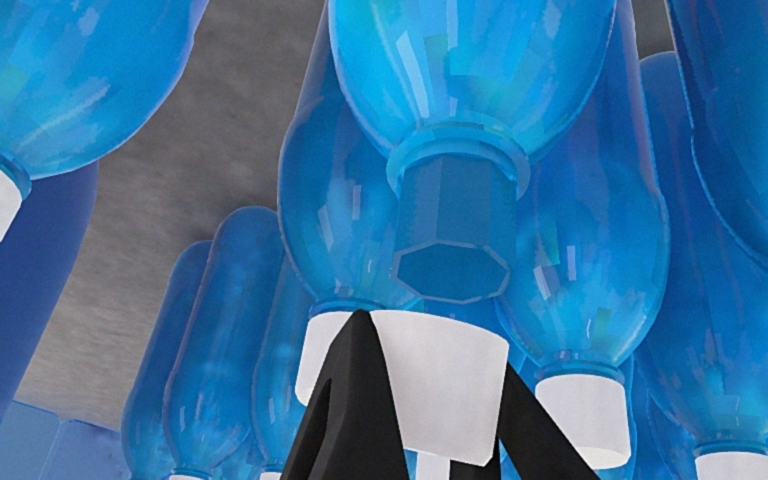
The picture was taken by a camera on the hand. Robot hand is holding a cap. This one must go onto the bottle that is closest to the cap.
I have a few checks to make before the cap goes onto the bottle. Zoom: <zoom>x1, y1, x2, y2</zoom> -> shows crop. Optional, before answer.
<zoom>310, 150, 640, 480</zoom>
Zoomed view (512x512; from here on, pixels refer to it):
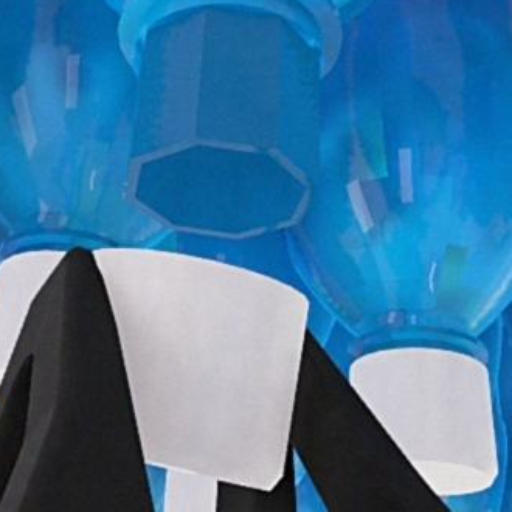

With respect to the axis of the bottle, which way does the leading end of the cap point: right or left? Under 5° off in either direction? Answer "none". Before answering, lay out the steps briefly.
Leading end at [194, 282]
20 mm back along its center line: [165, 432]
If it were straight, that would be at [183, 429]
The difference has a component of 18.4 px left
At about 7.91 px/mm, that's 18.4 / 7.91 = 2.3 mm
Its back end leans asin(2.3 / 20) = 7° that way, so its leading end points right
Final answer: Right

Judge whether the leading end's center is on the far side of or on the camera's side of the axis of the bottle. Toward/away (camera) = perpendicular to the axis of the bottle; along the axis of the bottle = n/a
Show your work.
Leading end at [194, 282], bottle at [218, 192]
Gap along the axis ≈ 6.7 mm
Pushed straight on, it lands at [198, 238]
Its miss has a component of 47.2 px away from the camera
Scale that way ≈ 3.61 px/mm
Offset = 47.2 / 3.61 = 13.1 mm
Final answer: Far side

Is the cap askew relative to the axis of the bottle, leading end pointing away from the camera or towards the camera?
Towards
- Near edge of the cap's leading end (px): [192, 256]
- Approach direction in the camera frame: [0.12, -0.83, 0.54]
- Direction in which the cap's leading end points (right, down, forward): [0.22, -0.92, 0.32]
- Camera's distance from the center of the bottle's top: 12.2 cm
